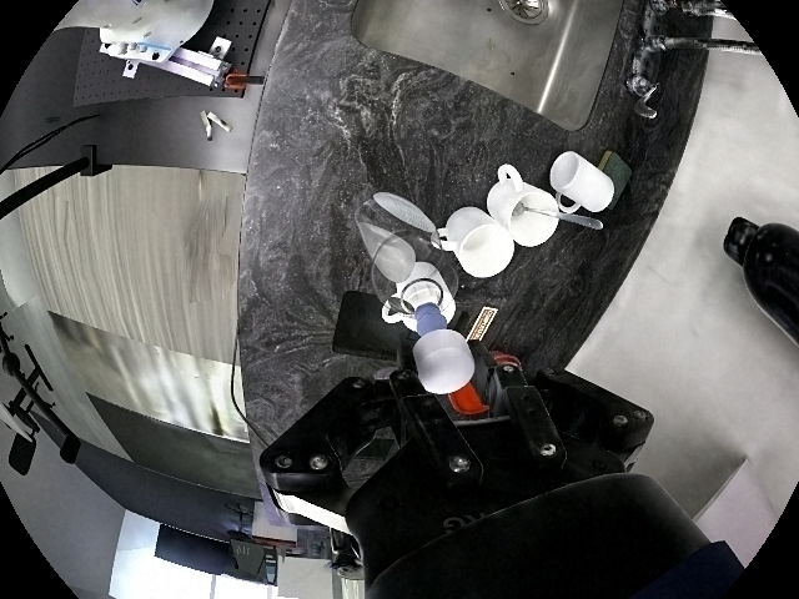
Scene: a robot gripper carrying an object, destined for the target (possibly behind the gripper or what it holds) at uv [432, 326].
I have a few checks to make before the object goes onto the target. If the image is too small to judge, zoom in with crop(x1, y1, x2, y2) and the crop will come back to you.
crop(370, 270, 500, 400)
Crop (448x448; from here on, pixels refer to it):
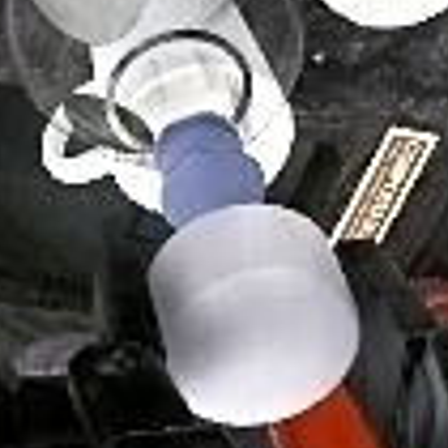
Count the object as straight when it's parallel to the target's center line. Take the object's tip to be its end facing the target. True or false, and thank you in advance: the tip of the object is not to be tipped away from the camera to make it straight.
True
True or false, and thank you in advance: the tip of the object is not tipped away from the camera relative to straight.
False
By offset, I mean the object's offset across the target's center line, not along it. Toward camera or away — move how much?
4.0 mm away from the camera.
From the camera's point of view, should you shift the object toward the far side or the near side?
The far side
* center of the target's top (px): x=213, y=195
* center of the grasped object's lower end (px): x=241, y=284
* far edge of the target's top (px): x=226, y=233
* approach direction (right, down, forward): [-0.12, -0.55, 0.82]
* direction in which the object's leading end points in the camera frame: [-0.08, -0.46, 0.89]
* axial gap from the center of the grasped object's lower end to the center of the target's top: 28.0 mm
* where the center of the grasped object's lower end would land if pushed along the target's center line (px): x=207, y=180
